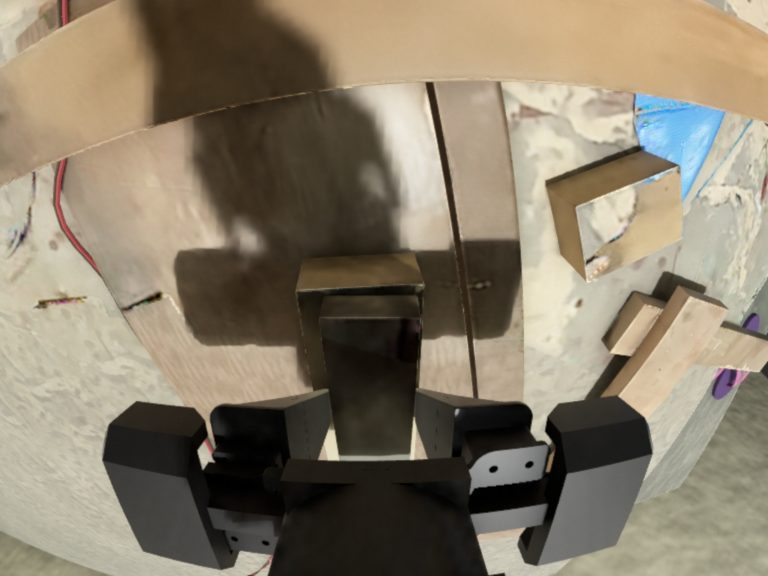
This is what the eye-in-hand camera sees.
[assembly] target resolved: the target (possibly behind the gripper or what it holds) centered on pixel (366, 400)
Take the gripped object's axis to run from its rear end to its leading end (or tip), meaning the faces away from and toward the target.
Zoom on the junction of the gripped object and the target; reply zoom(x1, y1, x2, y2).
zoom(140, 136, 580, 576)
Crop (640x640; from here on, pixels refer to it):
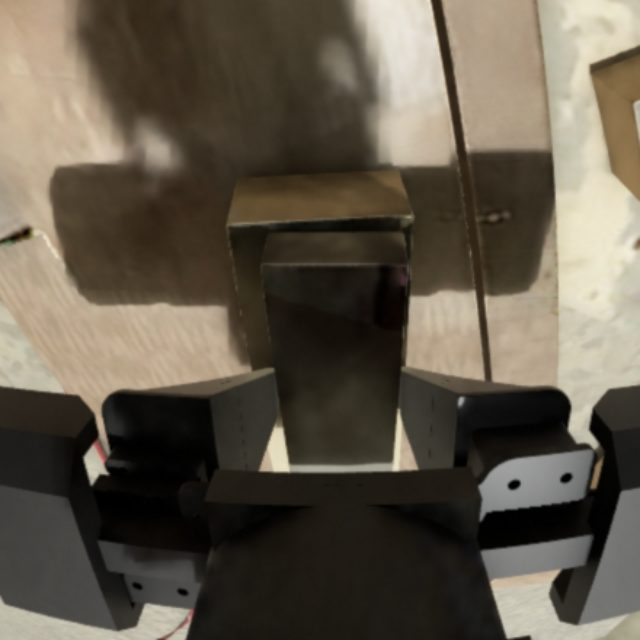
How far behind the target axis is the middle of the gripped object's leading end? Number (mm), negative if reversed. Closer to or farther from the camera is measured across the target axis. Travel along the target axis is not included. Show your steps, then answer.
Leading end at x=339, y=358, target at x=330, y=385
Gap along the axis ≈ 3.8 mm
Pushed straight on, it lands at x=338, y=351
Its miss has a component of 32.8 px toward the viewer
Scale that way ≈ 1.81 px/mm
Offset = 32.8 / 1.81 = 18.1 mm
=> -18.1
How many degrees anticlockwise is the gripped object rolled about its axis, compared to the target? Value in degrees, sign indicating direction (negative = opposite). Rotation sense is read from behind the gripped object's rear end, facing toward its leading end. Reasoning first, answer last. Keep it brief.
Across its leading end, its midline runs from x=281, y=358 to x=396, y=358
Matched to the target, that would run from x=281, y=358 to x=396, y=357
So it's rolled about 1° clockwise
=> -1
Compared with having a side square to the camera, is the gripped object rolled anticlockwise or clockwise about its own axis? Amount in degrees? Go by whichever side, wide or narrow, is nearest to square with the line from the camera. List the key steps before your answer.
Across its leading end, its midline runs from x=281, y=358 to x=396, y=358
Square to the camera, that would run from x=281, y=356 to x=396, y=360
So it's rolled about 2° anticlockwise
=> Anticlockwise, 2°
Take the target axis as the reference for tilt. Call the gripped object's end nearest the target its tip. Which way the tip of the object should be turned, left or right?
It should be turned to the left.
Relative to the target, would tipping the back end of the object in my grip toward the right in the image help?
Yes
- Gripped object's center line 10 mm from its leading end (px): x=338, y=378
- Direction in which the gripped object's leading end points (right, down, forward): [0.00, -0.51, 0.86]
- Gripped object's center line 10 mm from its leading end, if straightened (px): x=340, y=378
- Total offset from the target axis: 18.6 mm
